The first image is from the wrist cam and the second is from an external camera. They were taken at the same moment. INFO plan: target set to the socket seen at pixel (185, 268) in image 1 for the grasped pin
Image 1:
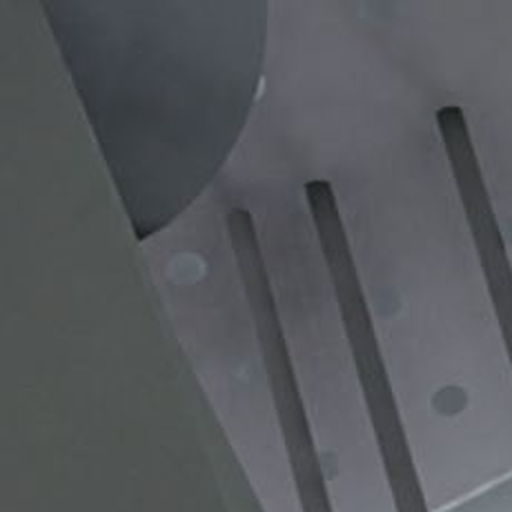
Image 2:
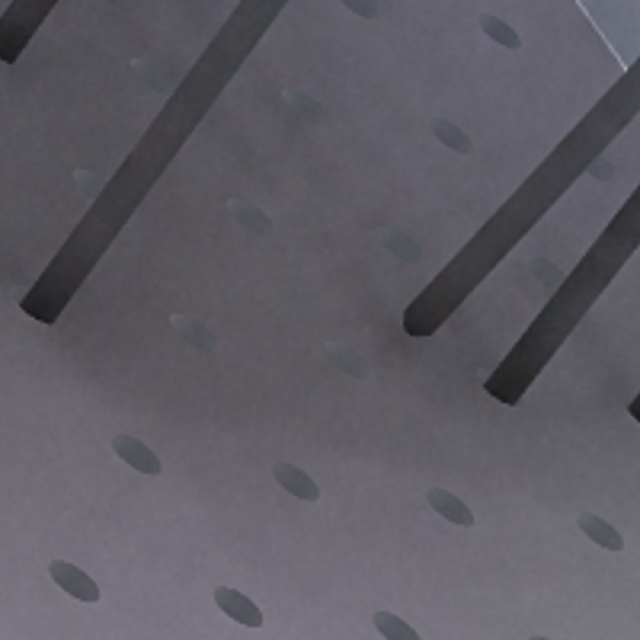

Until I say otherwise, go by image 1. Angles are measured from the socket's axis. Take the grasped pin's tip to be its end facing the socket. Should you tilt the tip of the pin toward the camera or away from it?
away
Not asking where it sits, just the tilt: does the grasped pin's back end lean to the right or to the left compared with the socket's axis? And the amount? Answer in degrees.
2.3 degrees right
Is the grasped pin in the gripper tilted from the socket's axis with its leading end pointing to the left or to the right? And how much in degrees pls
2.3 degrees left
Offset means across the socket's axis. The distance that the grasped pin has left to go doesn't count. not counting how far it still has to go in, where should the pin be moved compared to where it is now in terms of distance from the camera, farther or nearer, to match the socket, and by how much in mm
farther, 4.0 mm
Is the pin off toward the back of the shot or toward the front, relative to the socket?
Toward the front
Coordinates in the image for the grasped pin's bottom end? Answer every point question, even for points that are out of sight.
(236, 212)
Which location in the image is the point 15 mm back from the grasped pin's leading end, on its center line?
(278, 366)
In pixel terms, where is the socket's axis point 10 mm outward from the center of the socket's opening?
(202, 357)
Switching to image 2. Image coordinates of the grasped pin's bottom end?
(410, 330)
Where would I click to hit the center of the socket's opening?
(349, 360)
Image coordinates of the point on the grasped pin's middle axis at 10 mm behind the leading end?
(543, 187)
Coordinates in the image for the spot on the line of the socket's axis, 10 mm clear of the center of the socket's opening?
(471, 197)
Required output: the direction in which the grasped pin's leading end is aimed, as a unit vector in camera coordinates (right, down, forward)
[-0.62, 0.62, 0.47]
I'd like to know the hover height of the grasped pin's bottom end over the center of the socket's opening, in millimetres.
0.6
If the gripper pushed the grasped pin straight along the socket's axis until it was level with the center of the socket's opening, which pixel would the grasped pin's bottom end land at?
(403, 340)
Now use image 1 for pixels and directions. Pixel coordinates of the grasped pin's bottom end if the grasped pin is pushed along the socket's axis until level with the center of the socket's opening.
(235, 207)
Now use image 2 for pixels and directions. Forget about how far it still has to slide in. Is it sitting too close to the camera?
No
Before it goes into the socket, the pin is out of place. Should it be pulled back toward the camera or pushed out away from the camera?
Pulled back
